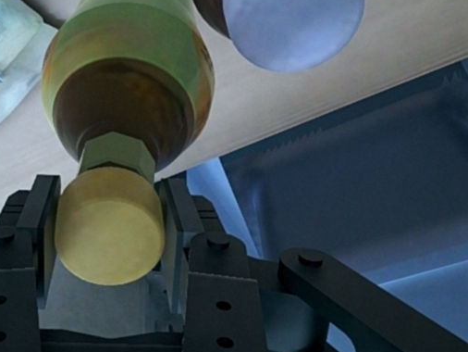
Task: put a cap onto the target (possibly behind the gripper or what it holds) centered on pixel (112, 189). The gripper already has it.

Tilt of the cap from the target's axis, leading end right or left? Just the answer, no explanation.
Left
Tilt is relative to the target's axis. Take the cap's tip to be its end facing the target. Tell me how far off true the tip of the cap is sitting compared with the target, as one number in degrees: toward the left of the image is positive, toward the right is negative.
5°
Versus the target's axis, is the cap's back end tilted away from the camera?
No
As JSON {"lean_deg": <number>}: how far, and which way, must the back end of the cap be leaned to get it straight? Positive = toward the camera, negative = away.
{"lean_deg": -12}
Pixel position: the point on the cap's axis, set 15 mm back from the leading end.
(109, 241)
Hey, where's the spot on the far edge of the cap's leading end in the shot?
(103, 252)
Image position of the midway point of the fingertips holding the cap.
(109, 215)
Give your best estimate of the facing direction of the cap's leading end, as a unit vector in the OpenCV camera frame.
[-0.01, -0.43, 0.90]
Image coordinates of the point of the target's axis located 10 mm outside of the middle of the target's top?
(109, 211)
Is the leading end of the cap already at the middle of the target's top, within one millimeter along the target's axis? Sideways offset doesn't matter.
No
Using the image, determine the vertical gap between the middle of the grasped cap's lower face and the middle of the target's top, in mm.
10.0 mm
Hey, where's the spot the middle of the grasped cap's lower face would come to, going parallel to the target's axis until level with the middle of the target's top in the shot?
(112, 188)
